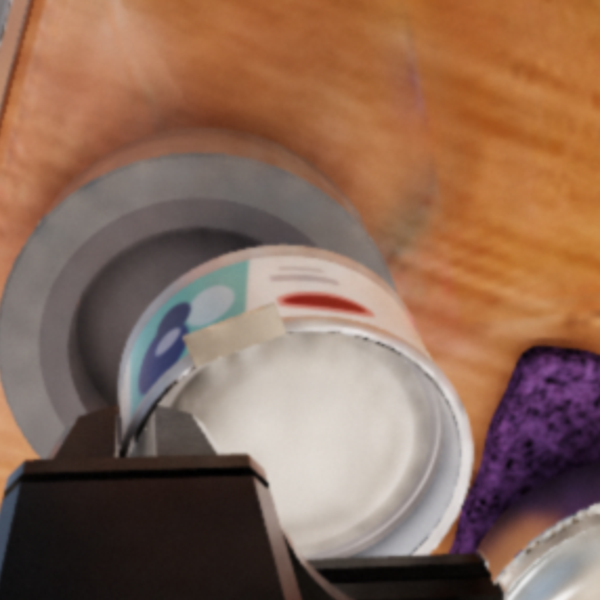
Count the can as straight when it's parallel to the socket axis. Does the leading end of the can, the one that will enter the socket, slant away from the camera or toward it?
toward
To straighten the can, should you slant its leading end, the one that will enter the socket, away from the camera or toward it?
away
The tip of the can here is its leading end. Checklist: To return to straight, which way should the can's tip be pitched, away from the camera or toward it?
The tip should be pitched 7° away from the camera.
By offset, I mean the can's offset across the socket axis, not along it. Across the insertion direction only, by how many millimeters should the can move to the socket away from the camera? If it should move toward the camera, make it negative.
+9.5 mm
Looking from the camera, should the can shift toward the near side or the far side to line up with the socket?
Far side
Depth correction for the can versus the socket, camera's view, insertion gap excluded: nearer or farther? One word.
farther
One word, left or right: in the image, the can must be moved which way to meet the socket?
left
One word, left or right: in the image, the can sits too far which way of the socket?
right
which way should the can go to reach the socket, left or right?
left
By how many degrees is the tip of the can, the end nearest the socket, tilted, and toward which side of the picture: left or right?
5° to the left
